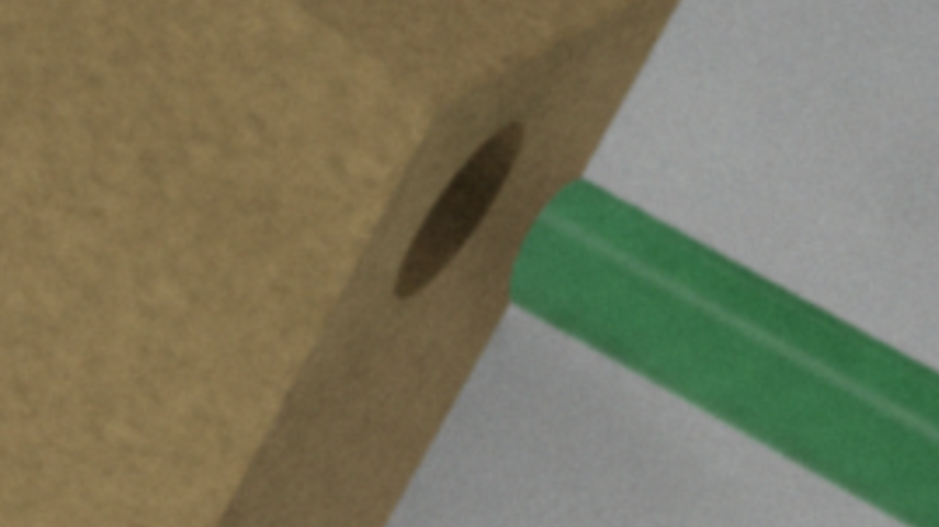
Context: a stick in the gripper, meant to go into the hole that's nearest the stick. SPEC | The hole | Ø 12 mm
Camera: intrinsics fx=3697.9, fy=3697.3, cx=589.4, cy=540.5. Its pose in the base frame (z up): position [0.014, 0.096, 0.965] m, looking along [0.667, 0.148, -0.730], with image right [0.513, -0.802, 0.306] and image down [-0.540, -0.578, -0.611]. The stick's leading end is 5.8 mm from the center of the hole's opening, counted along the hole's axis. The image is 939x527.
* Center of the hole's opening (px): (459, 210)
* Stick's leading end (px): (551, 243)
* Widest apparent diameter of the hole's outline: 214 px
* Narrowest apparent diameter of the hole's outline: 48 px
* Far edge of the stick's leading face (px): (572, 257)
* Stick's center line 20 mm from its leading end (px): (856, 417)
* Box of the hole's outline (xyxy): [394, 122, 523, 298]
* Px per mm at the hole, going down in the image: 17.9
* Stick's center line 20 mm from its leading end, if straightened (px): (846, 451)
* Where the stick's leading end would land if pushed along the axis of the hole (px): (467, 183)
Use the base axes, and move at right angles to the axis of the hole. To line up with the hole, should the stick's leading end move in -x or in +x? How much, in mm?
+x, 0.6 mm
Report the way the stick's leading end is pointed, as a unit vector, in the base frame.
[0.05, 0.98, -0.17]
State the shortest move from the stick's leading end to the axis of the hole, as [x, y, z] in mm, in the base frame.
[0.6, 0.0, -2.7]
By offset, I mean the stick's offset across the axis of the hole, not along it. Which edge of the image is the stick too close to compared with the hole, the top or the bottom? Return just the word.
top
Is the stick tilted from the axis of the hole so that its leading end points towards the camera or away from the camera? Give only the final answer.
Away
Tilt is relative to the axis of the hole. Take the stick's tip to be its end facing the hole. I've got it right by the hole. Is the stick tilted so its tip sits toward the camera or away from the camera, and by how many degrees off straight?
Tip away from the camera, 8.7°
